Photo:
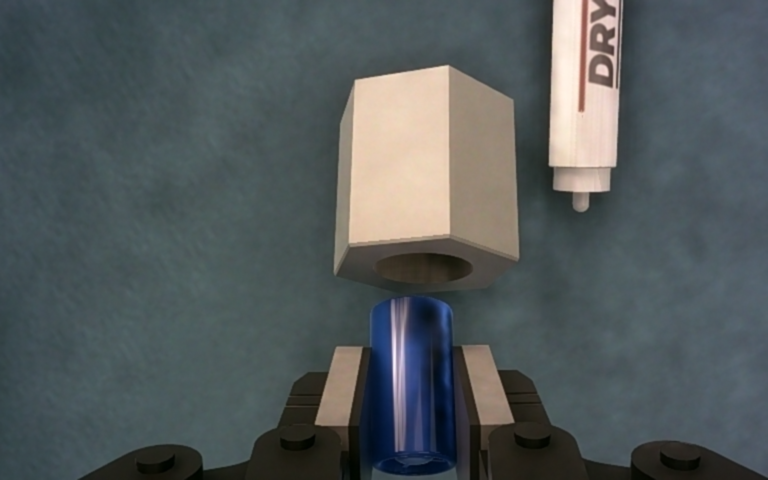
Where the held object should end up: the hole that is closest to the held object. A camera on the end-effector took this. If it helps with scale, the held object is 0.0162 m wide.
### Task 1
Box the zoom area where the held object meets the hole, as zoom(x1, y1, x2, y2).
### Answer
zoom(220, 120, 580, 480)
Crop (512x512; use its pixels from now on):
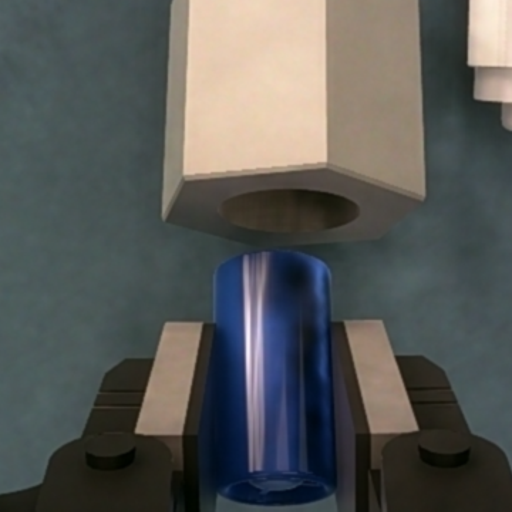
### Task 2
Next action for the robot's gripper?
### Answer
Swing the held object's tail end 10° away from the camera, pivoting on its leading end. Shift the held object 2 mm right and 10 mm toward the camera. Then slide it straight in.
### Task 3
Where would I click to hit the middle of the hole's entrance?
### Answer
(288, 211)
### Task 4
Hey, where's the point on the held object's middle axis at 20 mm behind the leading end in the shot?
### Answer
(274, 414)
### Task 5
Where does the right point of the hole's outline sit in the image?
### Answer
(360, 212)
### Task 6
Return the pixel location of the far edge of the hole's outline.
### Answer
(288, 232)
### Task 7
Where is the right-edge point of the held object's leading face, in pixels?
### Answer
(330, 273)
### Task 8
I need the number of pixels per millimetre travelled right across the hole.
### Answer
7.5
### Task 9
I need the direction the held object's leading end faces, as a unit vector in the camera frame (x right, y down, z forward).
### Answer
[0.00, -0.87, 0.50]
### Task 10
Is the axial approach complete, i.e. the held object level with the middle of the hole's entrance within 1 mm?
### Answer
no
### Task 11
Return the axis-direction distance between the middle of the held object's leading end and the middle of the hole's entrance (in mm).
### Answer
6
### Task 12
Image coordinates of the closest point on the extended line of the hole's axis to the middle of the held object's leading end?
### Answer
(288, 256)
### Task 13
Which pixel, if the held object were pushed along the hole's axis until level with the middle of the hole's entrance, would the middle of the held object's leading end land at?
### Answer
(272, 233)
